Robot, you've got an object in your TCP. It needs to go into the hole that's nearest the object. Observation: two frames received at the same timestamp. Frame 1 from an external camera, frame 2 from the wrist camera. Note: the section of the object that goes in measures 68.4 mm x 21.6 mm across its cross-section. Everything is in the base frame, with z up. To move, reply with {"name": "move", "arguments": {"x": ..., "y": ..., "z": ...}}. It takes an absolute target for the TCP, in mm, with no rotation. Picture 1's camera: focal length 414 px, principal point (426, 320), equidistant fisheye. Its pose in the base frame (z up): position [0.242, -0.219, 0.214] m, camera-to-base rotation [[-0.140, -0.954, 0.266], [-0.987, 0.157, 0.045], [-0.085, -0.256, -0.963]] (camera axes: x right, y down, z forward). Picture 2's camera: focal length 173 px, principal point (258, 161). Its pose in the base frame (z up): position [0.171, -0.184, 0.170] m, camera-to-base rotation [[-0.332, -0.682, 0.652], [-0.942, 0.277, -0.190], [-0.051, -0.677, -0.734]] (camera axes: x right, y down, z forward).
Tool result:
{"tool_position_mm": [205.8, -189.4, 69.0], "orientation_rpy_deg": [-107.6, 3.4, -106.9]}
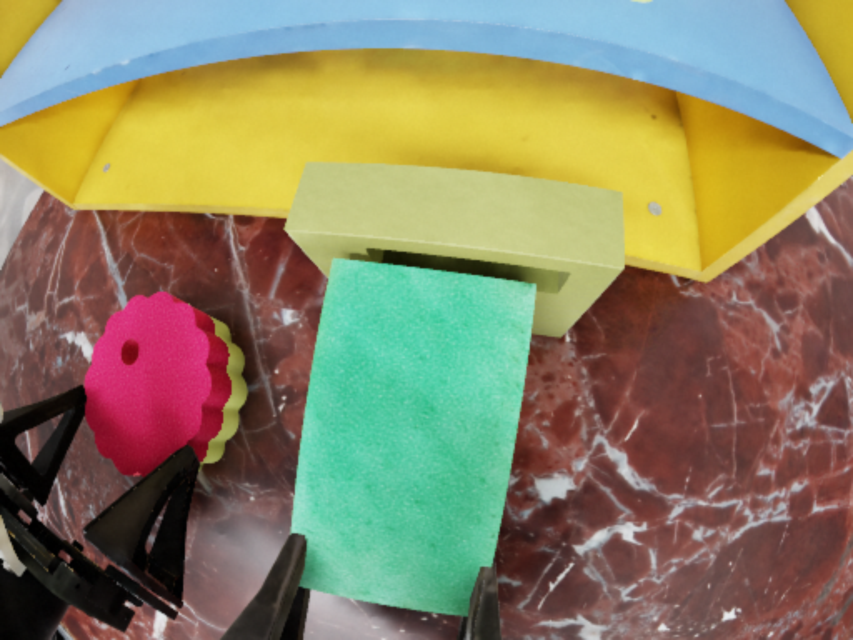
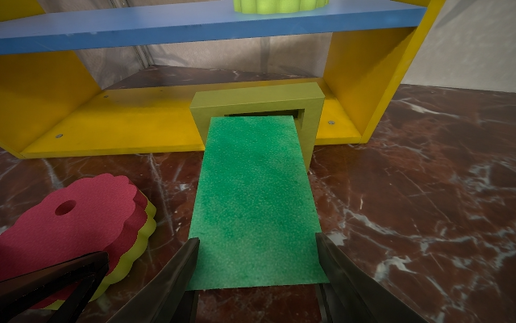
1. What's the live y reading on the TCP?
-189.4 mm
